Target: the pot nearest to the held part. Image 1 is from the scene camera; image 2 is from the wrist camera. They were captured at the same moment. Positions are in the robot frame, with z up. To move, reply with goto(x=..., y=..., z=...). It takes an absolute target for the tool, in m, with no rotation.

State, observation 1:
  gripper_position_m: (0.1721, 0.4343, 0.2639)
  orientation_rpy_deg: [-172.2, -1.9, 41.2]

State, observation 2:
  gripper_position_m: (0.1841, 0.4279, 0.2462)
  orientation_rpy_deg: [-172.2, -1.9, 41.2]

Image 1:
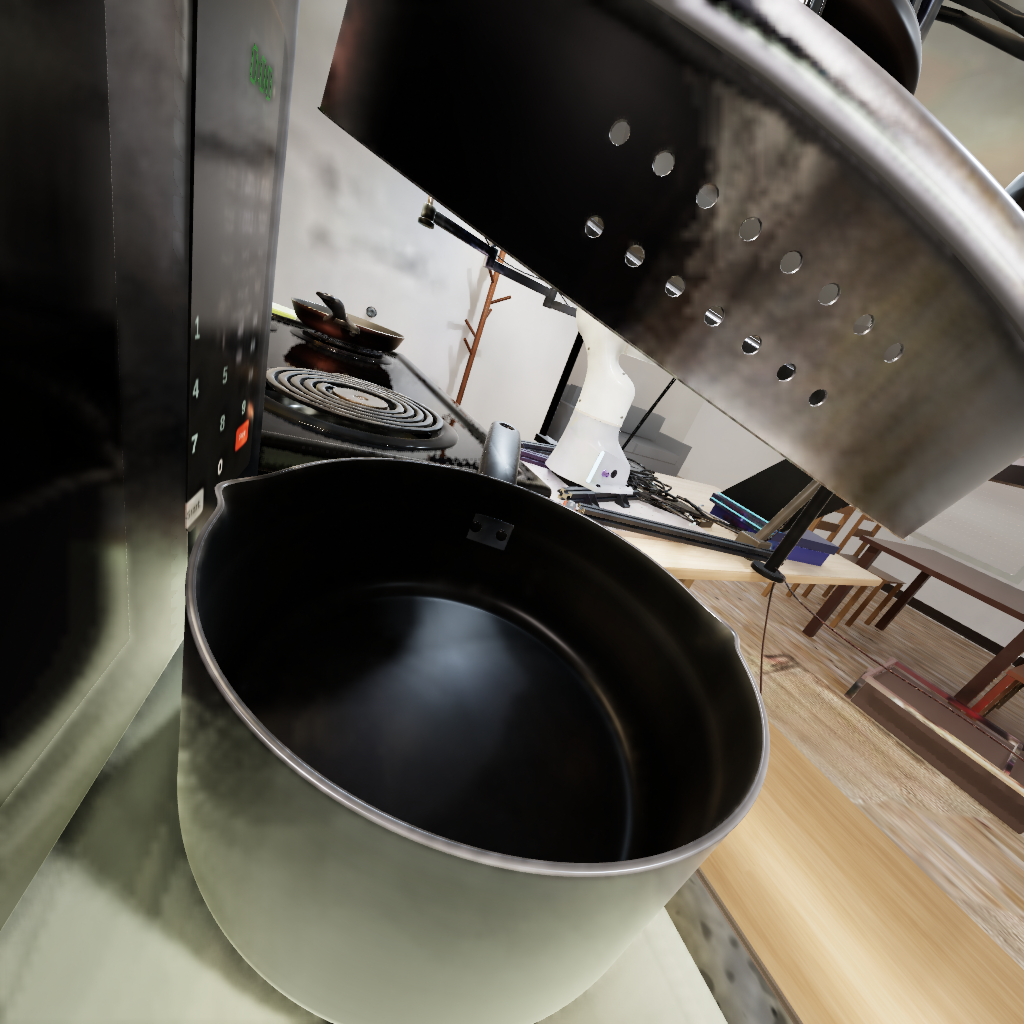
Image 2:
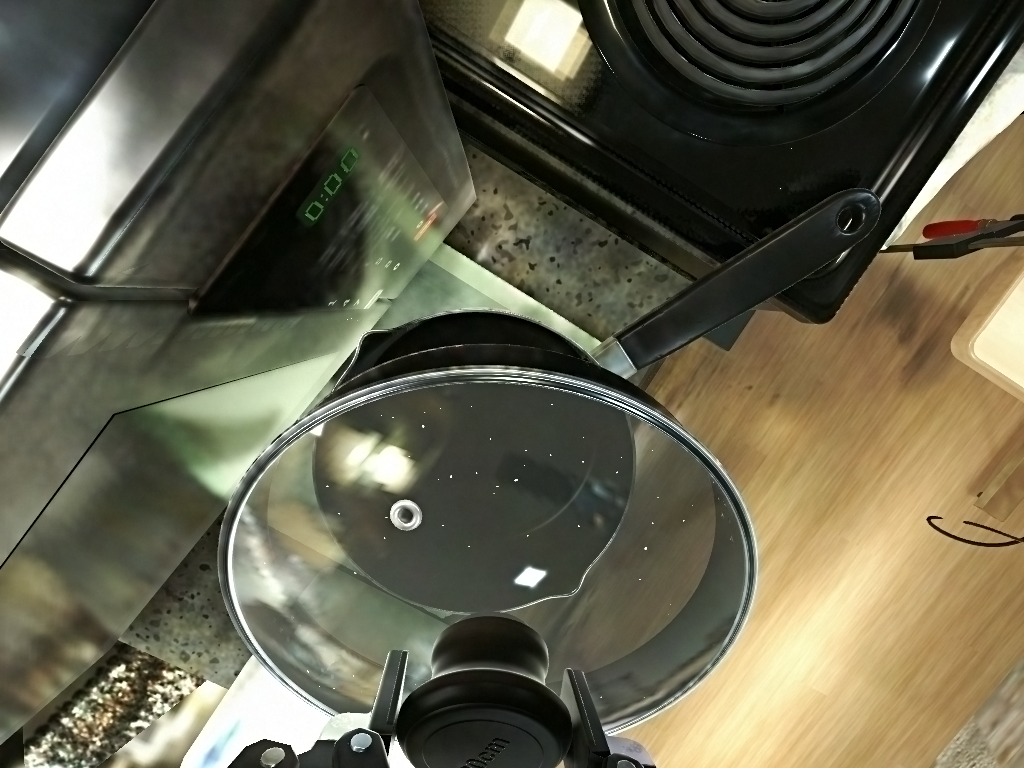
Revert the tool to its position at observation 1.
goto(x=0.1721, y=0.4343, z=0.2639)
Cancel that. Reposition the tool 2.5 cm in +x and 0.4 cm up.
goto(x=0.2091, y=0.4279, z=0.2502)
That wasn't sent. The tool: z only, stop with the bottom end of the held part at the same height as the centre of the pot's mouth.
goto(x=0.1841, y=0.4279, z=0.1505)
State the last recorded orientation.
[-172.2, -1.9, 41.2]
